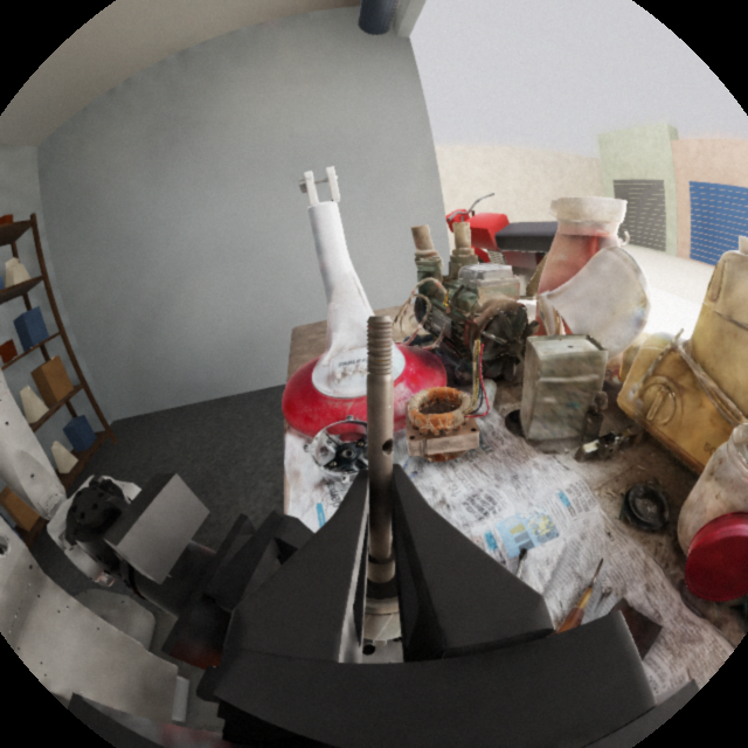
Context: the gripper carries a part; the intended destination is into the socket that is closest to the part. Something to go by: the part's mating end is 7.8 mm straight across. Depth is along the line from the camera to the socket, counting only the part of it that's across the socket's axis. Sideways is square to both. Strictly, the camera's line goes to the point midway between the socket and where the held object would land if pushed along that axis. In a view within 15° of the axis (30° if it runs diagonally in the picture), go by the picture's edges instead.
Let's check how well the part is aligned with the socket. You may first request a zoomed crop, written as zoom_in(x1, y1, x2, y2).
zoom_in(320, 570, 440, 690)
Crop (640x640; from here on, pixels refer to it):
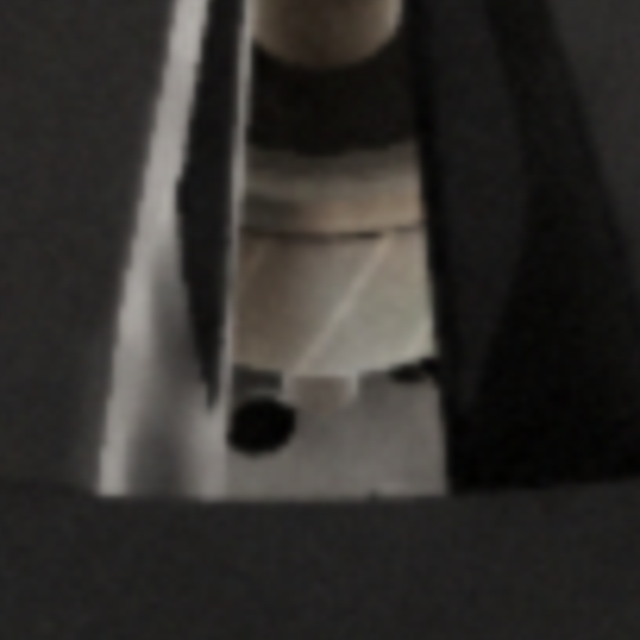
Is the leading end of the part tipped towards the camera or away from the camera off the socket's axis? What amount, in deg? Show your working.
Leading end at (320, 383)
50 mm back along its center line: (321, 121)
If it were straight, that would be at (225, 250)
The difference has a component of 64.6 px away from the camera
At about 10.69 px/mm, that's 64.6 / 10.69 = 6.0 mm
Its back end leans asin(6.0 / 50) = 7° that way, so its leading end points towards the camera
Final answer: 7° towards
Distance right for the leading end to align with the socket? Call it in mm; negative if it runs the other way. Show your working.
Leading end at (320, 383), socket at (257, 421)
Gap along the axis ≈ 4.5 mm
Pushed straight in, it lands at (326, 392)
Its miss has a component of 72.7 px right
Scale that way ≈ 9.16 px/mm
Offset = 72.7 / 9.16 = 7.9 mm
Final answer: -7.9
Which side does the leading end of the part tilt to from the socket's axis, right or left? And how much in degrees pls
16° left
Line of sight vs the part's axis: 29°
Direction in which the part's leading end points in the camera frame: [0.01, 0.98, 0.21]
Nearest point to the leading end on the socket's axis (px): (248, 413)
